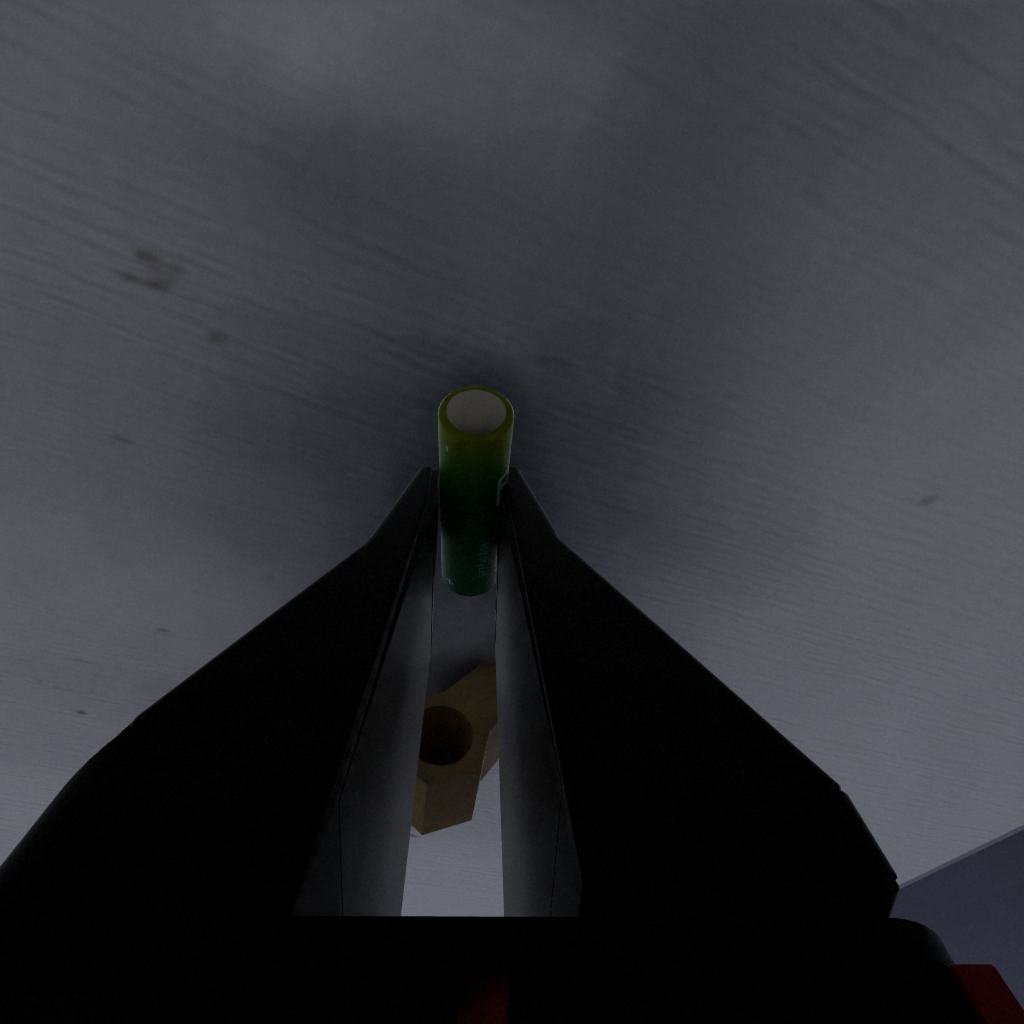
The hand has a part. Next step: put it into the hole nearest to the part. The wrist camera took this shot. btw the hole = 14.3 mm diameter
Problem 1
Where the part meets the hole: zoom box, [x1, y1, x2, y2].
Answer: [150, 230, 740, 820]
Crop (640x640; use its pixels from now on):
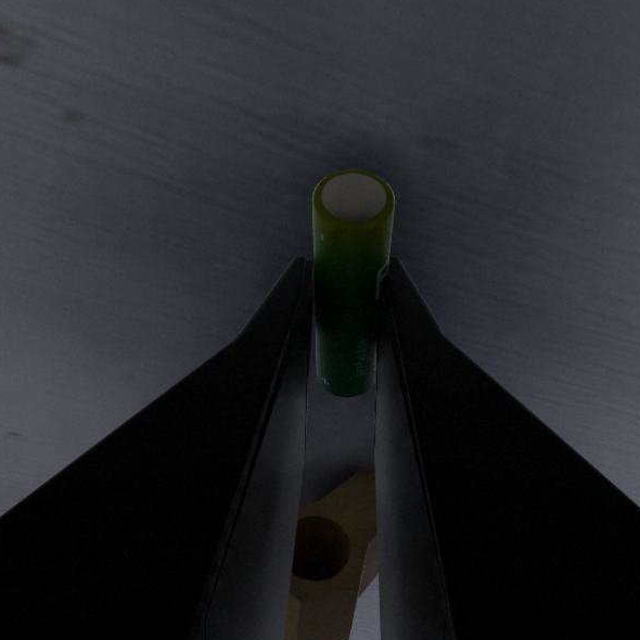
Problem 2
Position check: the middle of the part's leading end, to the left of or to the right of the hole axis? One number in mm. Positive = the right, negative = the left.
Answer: +2.1
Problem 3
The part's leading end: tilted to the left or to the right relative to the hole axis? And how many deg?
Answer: right, 3°
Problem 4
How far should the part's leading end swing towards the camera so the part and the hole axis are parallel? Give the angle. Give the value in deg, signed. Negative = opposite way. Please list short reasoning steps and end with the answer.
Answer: Leading end at [347, 375]
30 mm back along its center line: [351, 267]
If it were straight, that would be at [364, 237]
The difference has a component of 27.8 px nearer to the camera
At about 4.51 px/mm, that's 27.8 / 4.51 = 6.2 mm
Its tail end leans asin(6.2 / 30) = 12° that way, so its leading end points further from the camera
Final answer: +12
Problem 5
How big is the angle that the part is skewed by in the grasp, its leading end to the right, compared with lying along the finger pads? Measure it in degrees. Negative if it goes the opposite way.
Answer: 0
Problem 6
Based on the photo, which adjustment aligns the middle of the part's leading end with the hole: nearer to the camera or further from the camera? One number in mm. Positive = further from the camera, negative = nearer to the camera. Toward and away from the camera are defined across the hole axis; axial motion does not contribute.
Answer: -6.7
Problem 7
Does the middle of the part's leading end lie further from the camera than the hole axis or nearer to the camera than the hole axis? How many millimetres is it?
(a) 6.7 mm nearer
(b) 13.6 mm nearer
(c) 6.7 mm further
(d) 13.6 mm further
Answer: c
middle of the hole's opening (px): [315, 547]
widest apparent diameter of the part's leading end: 58 px
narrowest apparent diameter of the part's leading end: 50 px
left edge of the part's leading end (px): [318, 373]
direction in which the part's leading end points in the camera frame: [-0.07, 0.57, 0.82]
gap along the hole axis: 45.4 mm
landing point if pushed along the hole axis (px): [328, 519]
